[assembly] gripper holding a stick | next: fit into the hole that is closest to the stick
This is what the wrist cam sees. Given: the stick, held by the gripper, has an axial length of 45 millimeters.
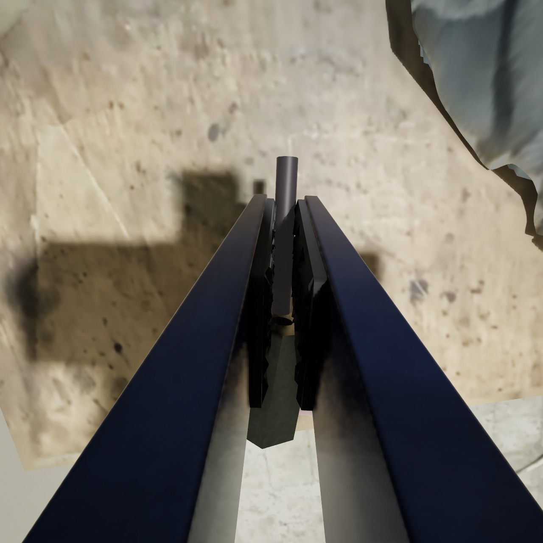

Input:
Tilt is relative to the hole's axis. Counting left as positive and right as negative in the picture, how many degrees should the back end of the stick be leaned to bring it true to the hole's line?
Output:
-7°

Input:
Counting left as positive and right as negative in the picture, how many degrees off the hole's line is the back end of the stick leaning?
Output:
7°

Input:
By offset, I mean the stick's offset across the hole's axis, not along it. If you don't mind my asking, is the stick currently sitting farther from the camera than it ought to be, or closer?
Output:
farther

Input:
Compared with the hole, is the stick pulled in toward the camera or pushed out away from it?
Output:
Pushed out
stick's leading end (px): (280, 312)
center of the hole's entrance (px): (282, 321)
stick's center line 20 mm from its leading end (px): (283, 247)
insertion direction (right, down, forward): [-0.16, 0.96, 0.21]
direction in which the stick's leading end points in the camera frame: [-0.03, 0.98, 0.21]
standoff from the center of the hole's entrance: 1.1 mm
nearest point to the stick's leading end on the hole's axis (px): (282, 317)
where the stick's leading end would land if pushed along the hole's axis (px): (280, 315)
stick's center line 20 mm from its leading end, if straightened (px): (292, 248)
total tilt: 7°
